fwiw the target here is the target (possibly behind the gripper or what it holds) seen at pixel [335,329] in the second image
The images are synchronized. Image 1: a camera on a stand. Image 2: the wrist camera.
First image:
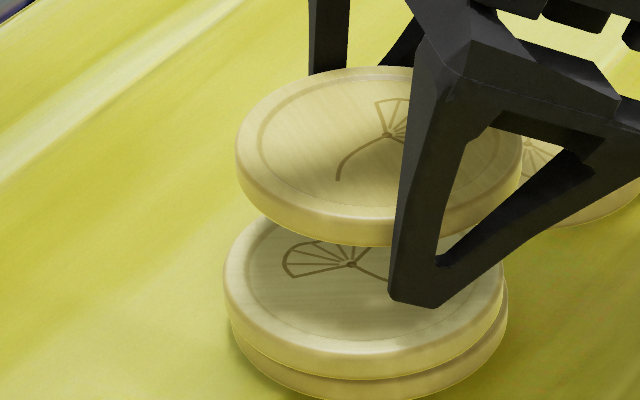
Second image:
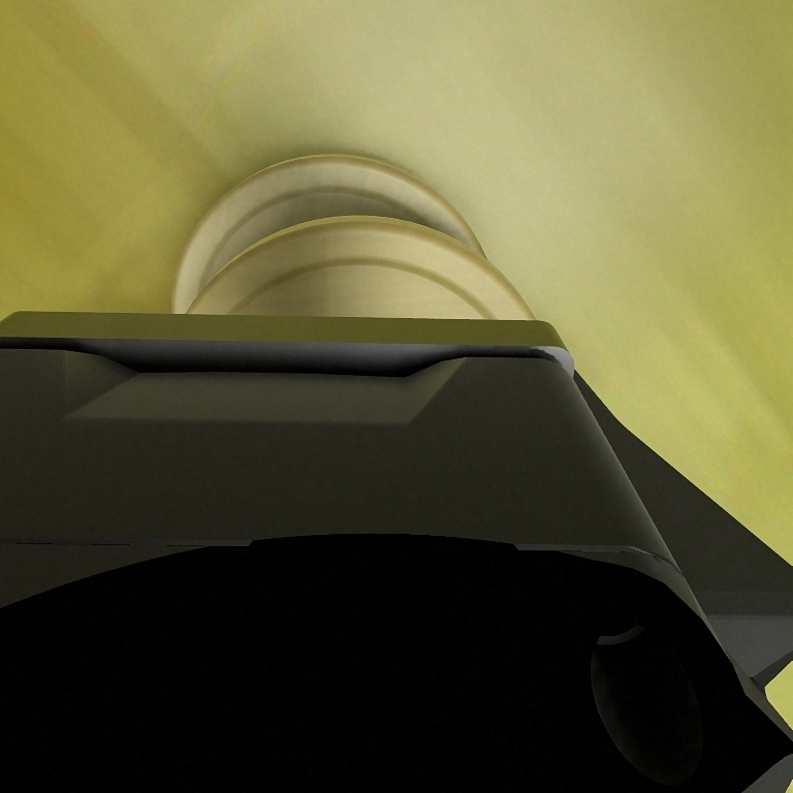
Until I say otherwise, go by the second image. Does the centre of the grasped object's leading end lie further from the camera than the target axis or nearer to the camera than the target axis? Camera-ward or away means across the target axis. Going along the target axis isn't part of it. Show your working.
The second image: leading end at (362, 405), target at (335, 329)
The first image: leading end at (378, 166), target at (362, 265)
Let g be the gap along the axis, d the offset away from the second image's camera, and s the offset to the right in the second image
s ≈ 8.6 mm
In the second image it looks 13.6 mm out along the axis: 0.33 g + 0.94 d - 0.07 s = 13.6
In the first image it looks 26.8 mm out along the axis: 0.8 g + 0.07 d + 0.6 s = 26.8
Solving: g = 26.5 mm, d = 5.8 mm
Answer: Further
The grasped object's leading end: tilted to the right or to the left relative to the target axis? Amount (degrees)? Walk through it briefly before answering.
Leading end at (362, 405)
10 mm back along its center line: (360, 427)
If it were straight, that would be at (360, 426)
The difference has a component of 0.6 px to the right
At about 5.21 px/mm, that's 0.6 / 5.21 = 0.1 mm
Its back end leans asin(0.1 / 10) = 1° that way, so its leading end points to the left
Answer: 1 deg left
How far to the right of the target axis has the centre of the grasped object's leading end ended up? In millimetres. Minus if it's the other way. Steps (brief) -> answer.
Leading end at (362, 405), target at (335, 329)
Gap along the axis ≈ 26.6 mm
Pushed straight on, it lands at (367, 358)
Its miss has a component of 36.4 px to the right
Scale that way ≈ 4.24 px/mm
Offset = 36.4 / 4.24 = 8.6 mm
Answer: 8.6
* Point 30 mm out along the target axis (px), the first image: (360, 175)
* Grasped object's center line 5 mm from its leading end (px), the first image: (378, 150)
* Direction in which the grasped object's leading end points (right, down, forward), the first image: [0.02, 0.82, 0.57]
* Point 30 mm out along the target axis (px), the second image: (323, 378)
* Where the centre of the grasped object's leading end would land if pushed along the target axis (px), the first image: (379, 245)
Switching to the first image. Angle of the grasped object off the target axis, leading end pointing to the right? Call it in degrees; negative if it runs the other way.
0
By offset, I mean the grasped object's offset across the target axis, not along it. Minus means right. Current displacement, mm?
-4.7 mm
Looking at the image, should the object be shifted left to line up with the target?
Yes
